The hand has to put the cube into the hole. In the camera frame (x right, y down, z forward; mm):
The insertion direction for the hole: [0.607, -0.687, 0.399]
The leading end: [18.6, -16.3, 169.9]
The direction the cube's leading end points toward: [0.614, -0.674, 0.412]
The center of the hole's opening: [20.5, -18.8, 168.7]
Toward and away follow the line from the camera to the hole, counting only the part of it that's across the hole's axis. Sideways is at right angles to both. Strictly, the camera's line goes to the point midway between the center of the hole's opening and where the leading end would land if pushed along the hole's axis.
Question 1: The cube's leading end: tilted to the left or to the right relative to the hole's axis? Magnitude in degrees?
0.8° right
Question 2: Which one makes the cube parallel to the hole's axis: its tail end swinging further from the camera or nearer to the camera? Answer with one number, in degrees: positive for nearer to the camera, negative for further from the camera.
-0.8
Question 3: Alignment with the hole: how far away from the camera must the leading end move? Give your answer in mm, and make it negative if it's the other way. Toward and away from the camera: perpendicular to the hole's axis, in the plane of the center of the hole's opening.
-2
